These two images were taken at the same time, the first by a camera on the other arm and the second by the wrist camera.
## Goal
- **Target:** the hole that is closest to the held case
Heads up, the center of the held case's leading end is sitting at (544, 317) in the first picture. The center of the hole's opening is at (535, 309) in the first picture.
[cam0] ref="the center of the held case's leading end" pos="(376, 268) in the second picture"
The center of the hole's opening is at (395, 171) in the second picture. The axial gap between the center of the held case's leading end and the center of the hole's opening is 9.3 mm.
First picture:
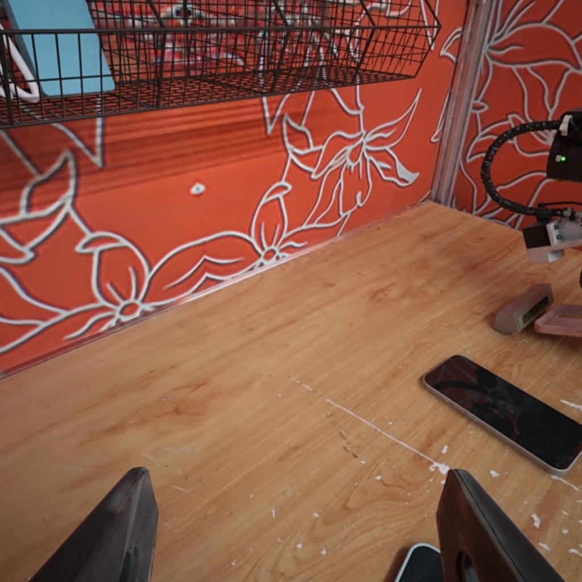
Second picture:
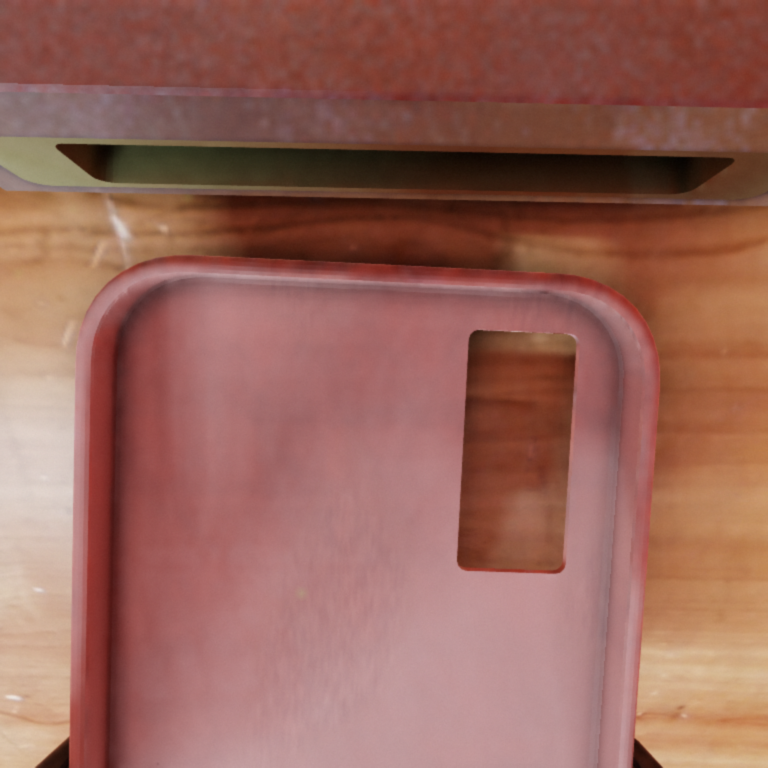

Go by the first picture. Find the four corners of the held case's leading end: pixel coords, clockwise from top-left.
(532, 321), (554, 305), (555, 312), (533, 330)
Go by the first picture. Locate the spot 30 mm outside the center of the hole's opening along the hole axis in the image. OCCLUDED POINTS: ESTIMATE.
(561, 309)
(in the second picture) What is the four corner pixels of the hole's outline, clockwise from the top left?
(49, 143), (741, 157), (686, 194), (99, 182)
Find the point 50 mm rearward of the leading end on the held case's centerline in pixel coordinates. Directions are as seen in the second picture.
(360, 632)
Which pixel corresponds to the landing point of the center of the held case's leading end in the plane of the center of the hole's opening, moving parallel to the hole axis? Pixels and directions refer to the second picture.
(377, 199)
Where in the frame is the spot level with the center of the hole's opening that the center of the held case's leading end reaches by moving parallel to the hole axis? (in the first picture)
(536, 317)
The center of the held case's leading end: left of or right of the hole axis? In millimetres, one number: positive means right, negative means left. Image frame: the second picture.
-2.2
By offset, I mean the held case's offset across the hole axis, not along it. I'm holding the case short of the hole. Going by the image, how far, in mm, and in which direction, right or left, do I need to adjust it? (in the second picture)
2.2 mm, right
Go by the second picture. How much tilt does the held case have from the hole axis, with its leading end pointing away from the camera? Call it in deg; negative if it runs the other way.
-5
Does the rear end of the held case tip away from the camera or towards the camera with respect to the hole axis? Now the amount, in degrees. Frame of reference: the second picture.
Away, 5°
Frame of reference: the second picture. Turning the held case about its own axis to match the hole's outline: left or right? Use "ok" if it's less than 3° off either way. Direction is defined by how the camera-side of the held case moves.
ok
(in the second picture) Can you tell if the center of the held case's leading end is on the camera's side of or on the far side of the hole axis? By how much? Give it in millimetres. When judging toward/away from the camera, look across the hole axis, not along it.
Far side, 9.6 mm
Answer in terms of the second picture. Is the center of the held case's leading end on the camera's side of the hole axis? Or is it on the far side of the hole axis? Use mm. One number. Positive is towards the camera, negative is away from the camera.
-9.6
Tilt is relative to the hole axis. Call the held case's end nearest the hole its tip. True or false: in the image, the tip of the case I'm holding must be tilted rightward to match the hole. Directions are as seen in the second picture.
False
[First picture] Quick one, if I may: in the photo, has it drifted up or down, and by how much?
Down, 9.7 mm
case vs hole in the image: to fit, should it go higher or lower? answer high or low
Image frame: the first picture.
high
